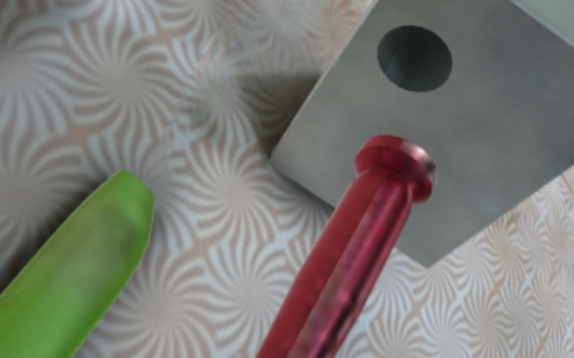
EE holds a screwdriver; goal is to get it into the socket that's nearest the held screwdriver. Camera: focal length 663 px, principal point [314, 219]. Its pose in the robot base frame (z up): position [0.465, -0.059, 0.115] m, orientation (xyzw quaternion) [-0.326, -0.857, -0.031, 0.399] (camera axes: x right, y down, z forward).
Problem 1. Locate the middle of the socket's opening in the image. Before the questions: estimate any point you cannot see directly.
[414, 60]
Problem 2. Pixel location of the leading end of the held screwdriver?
[400, 162]
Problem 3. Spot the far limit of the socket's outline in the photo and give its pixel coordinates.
[401, 88]
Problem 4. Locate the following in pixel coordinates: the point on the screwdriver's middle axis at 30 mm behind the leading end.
[320, 309]
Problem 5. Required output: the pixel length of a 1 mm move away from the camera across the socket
4.4
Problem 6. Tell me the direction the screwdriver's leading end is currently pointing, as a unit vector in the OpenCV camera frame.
[0.44, -0.73, 0.53]
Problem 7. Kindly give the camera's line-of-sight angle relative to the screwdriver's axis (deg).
50°
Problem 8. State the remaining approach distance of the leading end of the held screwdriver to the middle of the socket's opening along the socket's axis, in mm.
25.5 mm
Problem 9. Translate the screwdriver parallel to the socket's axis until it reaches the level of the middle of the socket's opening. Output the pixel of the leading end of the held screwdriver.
[440, 72]
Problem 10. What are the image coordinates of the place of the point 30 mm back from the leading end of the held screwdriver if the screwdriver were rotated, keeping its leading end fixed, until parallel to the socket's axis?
[335, 306]
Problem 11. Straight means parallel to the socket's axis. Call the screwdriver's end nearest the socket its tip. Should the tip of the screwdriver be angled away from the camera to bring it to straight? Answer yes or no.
yes
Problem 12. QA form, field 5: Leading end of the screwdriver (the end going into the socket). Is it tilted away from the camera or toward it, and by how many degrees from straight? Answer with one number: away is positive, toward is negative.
-5°
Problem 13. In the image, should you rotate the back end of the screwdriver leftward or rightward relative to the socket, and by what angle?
Rightward, 3°
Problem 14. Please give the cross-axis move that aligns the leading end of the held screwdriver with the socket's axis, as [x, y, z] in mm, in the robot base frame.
[0.8, -4.4, -3.1]
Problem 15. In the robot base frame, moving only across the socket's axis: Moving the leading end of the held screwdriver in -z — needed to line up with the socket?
Yes
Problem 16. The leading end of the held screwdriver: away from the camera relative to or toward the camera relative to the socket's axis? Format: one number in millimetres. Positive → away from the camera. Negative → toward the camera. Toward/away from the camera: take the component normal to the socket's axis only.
0.1
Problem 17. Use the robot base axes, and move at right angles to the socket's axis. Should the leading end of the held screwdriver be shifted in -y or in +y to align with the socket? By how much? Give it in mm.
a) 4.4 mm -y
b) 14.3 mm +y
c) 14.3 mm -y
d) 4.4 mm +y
a
